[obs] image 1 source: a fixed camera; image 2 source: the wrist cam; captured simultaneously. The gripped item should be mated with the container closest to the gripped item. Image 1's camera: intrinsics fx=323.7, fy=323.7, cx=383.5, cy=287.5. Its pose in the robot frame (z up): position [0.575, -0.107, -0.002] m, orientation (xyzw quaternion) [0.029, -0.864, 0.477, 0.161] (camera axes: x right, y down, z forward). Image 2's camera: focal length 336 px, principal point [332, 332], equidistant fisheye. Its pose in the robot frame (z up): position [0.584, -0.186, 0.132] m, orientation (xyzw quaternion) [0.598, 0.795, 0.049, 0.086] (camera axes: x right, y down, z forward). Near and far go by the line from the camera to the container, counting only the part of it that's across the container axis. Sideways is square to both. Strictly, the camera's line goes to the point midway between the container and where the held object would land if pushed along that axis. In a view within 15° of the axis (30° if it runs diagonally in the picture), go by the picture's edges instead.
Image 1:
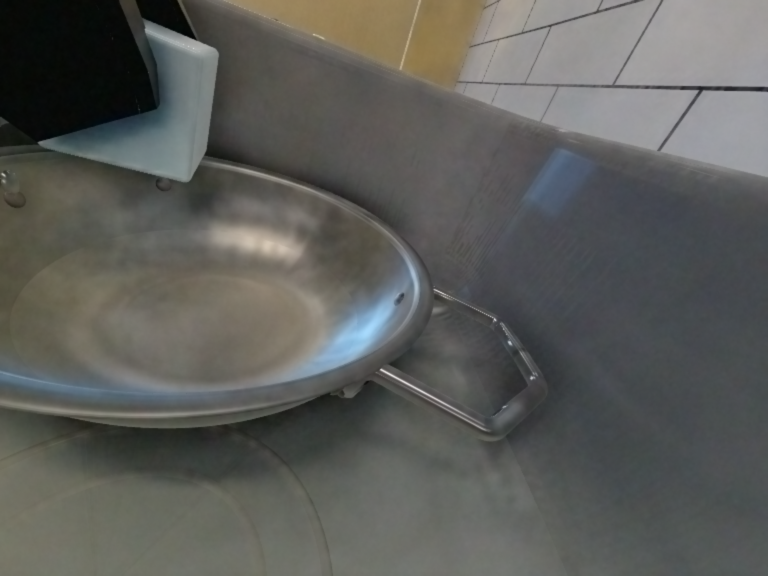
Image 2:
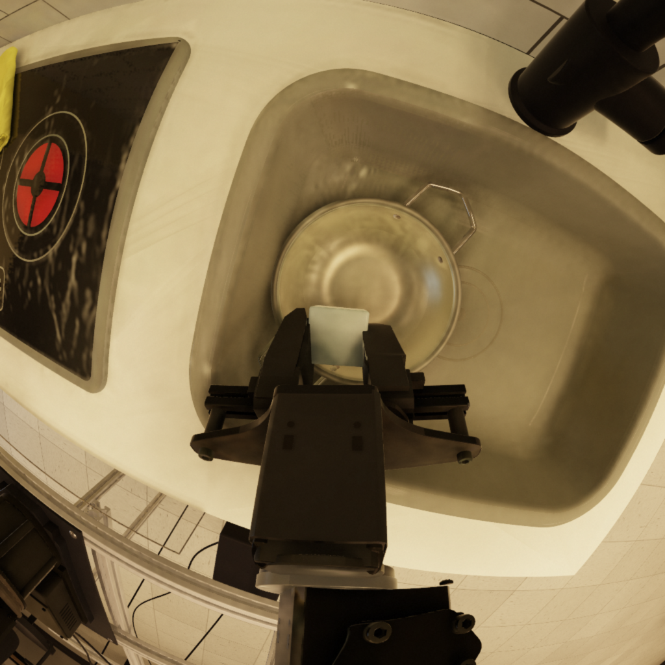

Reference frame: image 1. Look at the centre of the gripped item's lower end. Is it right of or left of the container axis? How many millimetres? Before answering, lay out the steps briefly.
Leading end at [137, 151], container at [227, 222]
Gap along the axis ≈ 8.1 mm
Pushed straight in, it lands at [140, 187]
Its miss has a component of 87.5 px left
Scale that way ≈ 5.24 px/mm
Offset = 87.5 / 5.24 = 16.7 mm
Answer: left, 16.7 mm
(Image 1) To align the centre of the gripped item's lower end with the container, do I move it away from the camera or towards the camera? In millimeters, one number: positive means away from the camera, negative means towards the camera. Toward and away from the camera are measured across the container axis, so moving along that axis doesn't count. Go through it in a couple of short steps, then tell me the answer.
Leading end at [137, 151], container at [227, 222]
Gap along the axis ≈ 8.1 mm
Pushed straight in, it lands at [140, 187]
Its miss has a component of 25.4 px away from the camera
Scale that way ≈ 1.78 px/mm
Offset = 25.4 / 1.78 = 14.3 mm
Answer: -14.3
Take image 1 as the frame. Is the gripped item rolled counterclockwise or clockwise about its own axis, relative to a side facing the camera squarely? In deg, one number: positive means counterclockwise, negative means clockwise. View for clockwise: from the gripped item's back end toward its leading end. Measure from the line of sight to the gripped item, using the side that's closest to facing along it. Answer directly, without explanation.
-13
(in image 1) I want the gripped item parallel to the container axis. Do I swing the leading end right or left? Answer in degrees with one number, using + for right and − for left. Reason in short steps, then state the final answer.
Leading end at [137, 151]
10 mm back along its center line: [137, 101]
If it were straight, that would be at [134, 99]
The difference has a component of 4.0 px right
At about 6.44 px/mm, that's 4.0 / 6.44 = 0.6 mm
Its back end leans asin(0.6 / 10) = 3° that way, so its leading end points left
Answer: 3
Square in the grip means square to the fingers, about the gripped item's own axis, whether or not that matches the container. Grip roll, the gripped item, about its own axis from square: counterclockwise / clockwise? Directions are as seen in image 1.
clockwise
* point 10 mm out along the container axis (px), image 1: [230, 178]
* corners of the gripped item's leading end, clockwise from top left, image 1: [32, 147], [88, 119], [206, 153], [192, 186]
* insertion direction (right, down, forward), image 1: [-0.31, 0.81, 0.49]
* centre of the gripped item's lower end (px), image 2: [339, 330]
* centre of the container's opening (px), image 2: [366, 293]
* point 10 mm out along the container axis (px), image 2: [366, 294]
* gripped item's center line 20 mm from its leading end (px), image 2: [337, 336]
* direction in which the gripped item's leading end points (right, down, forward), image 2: [0.06, -0.12, 0.99]
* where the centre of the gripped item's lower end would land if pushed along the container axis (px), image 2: [340, 328]
